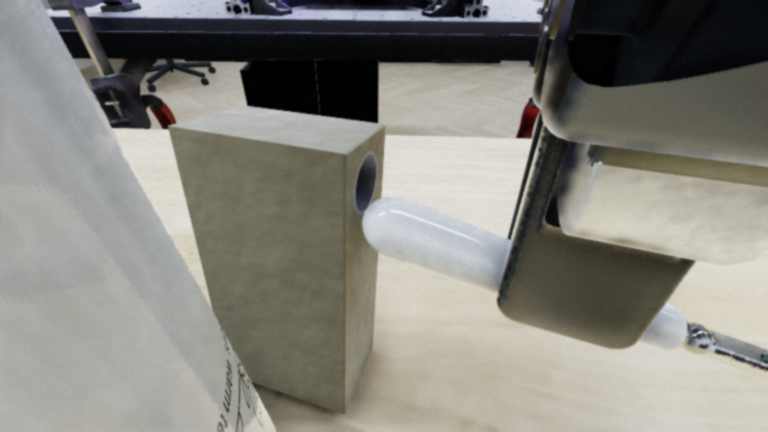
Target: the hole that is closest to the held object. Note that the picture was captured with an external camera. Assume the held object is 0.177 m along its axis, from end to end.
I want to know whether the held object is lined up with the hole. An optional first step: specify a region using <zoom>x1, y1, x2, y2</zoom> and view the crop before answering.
<zoom>250, 130, 530, 410</zoom>
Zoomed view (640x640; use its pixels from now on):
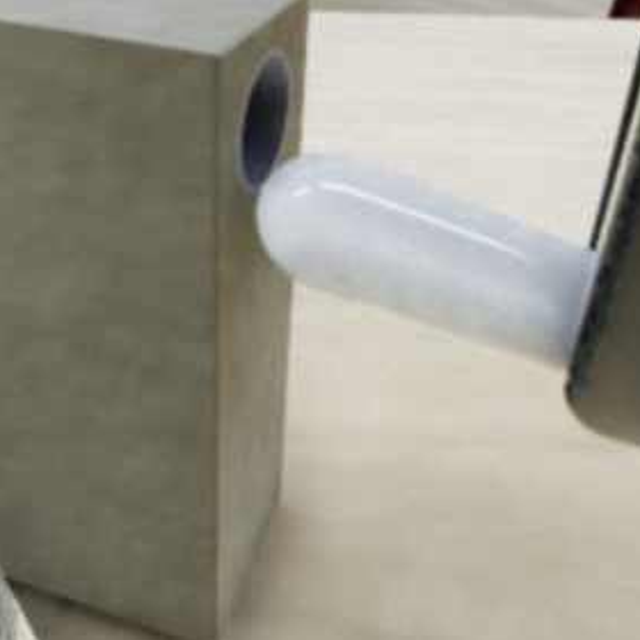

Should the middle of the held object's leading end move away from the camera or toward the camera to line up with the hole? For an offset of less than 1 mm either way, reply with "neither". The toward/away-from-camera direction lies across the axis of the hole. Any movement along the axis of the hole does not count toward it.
Away

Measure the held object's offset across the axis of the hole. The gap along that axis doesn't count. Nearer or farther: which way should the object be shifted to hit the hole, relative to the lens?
Farther

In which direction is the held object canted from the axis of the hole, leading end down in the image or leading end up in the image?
Up

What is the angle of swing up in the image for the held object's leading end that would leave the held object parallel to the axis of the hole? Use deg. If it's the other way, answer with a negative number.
-8.6

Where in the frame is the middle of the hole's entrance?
(266, 122)

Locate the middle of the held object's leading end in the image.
(262, 194)

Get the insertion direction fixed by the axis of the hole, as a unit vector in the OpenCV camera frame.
[-0.95, -0.19, 0.24]

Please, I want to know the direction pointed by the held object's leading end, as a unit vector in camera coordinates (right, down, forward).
[-0.92, -0.33, 0.22]

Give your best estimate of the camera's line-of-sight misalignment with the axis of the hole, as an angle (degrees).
72.5

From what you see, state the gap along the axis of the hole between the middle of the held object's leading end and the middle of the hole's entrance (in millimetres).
2.8

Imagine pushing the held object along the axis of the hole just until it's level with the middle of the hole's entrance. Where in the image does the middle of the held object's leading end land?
(235, 188)
